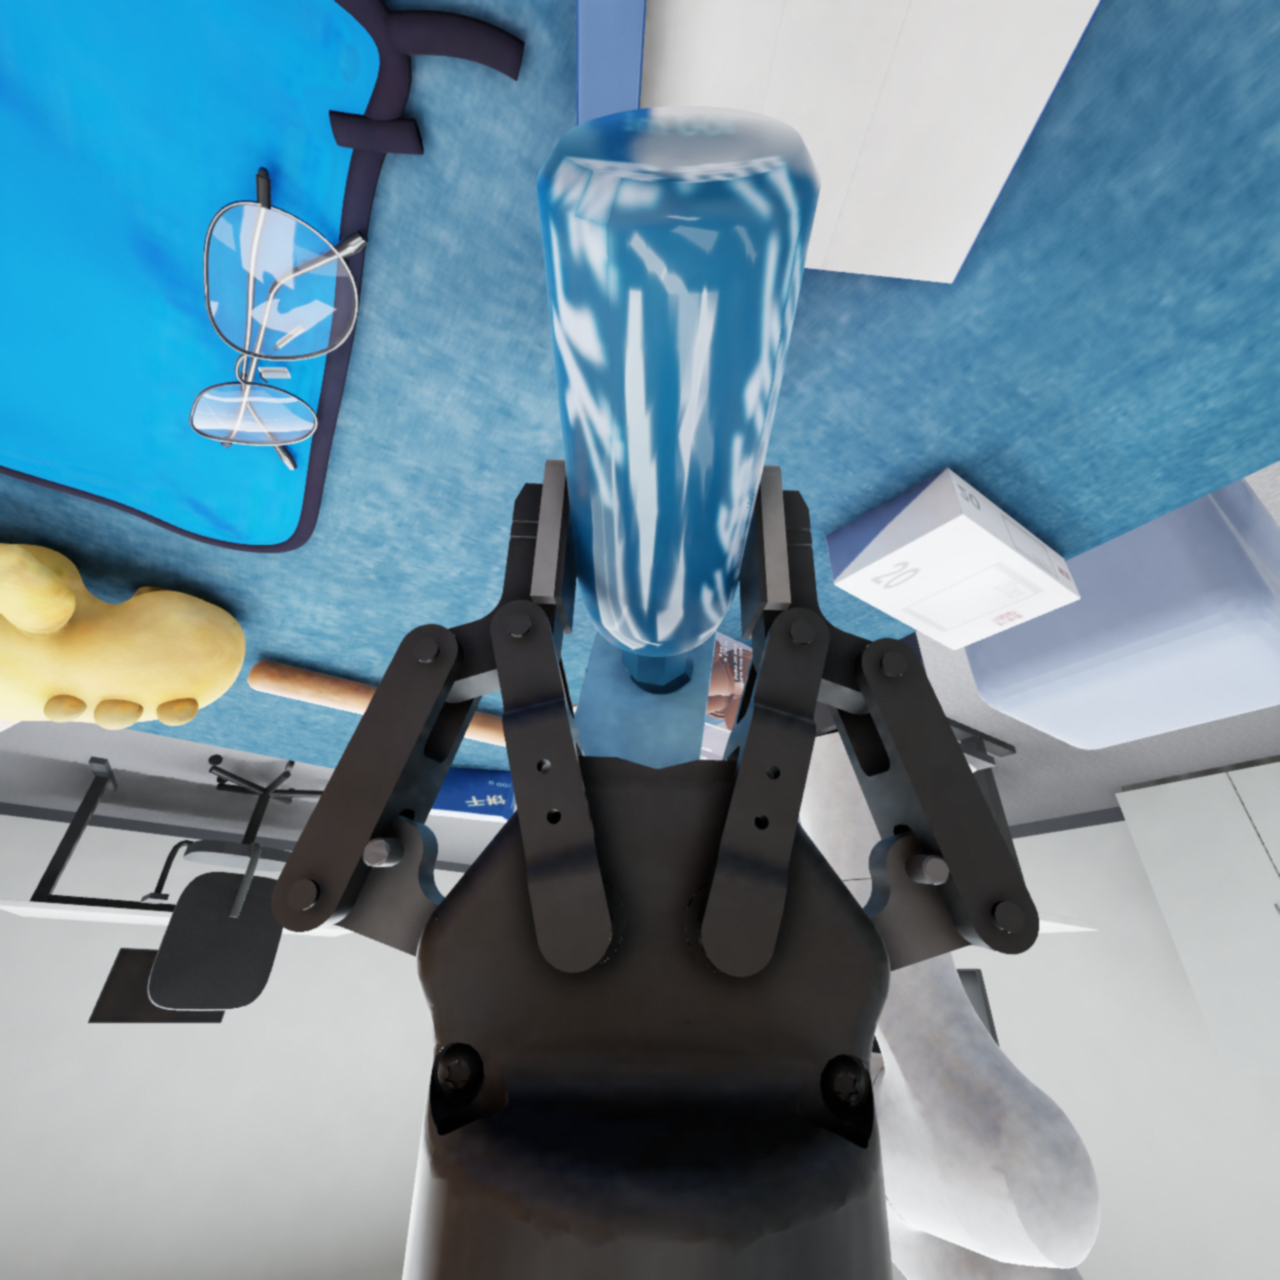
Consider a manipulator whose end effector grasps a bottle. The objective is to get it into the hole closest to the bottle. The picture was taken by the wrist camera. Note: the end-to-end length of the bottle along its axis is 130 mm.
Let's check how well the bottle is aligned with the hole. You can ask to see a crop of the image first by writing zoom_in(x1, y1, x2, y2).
zoom_in(510, 460, 780, 730)
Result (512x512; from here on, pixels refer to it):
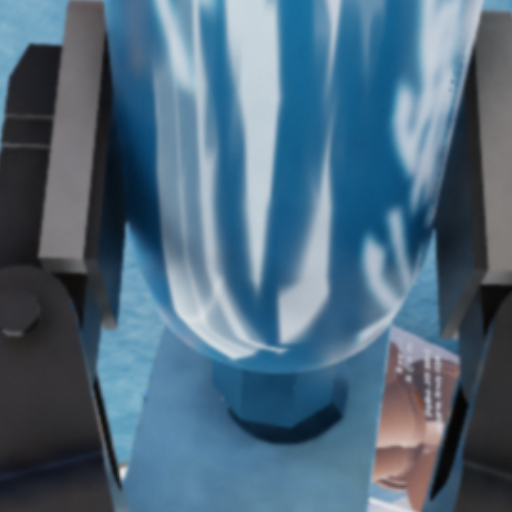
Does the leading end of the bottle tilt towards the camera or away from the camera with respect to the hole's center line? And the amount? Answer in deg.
5° towards
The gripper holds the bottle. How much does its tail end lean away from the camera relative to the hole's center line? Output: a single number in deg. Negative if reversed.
5
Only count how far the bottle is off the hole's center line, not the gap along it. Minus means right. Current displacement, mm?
2.0 mm
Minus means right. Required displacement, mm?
-2.0 mm
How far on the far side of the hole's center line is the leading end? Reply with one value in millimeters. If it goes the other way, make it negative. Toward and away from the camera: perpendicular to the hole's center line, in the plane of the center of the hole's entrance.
-0.3
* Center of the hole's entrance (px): [286, 384]
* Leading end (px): [275, 374]
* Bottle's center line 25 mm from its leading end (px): [280, 282]
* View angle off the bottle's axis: 34°
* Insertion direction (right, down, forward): [0.00, 0.52, 0.86]
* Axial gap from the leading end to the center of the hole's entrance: 3.8 mm
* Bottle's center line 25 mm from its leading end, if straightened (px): [279, 293]
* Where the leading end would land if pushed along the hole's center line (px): [274, 385]
